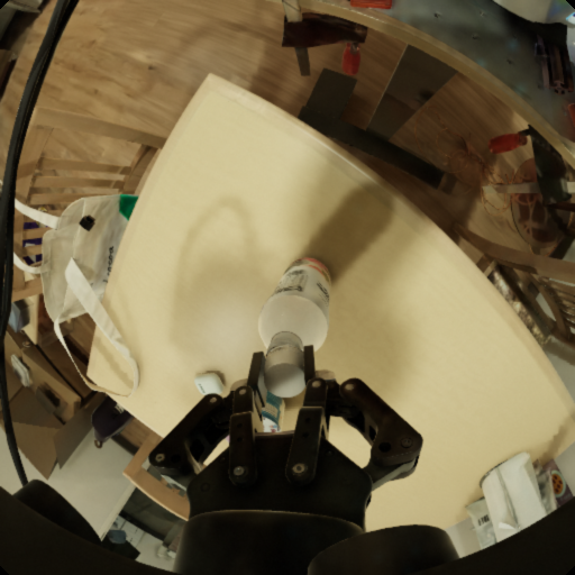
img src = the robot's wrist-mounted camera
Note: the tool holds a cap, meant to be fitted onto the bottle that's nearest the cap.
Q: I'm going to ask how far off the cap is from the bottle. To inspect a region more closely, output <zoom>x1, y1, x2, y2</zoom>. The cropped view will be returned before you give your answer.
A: <zoom>240, 300, 360, 420</zoom>
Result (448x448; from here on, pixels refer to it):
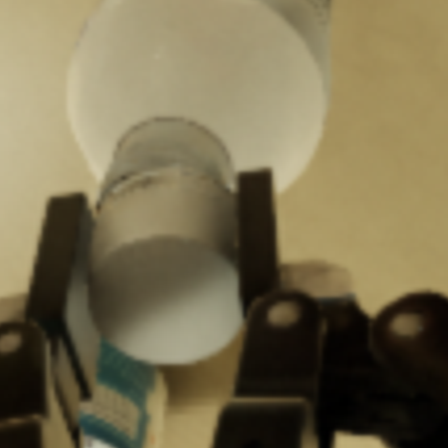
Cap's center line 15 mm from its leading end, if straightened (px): (160, 282)
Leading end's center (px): (173, 237)

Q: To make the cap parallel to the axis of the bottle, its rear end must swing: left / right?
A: Left

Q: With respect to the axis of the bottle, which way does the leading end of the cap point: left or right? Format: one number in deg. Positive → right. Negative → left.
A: -5

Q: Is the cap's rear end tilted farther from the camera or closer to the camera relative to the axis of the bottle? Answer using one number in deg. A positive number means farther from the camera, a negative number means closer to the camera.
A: -5
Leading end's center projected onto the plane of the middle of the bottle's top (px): (176, 228)
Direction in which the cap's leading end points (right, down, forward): [0.05, -0.26, 0.96]
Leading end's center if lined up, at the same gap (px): (152, 232)
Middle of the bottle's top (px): (155, 223)
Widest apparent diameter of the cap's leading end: 163 px
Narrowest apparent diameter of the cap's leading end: 137 px
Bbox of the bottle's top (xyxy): [95, 171, 216, 272]
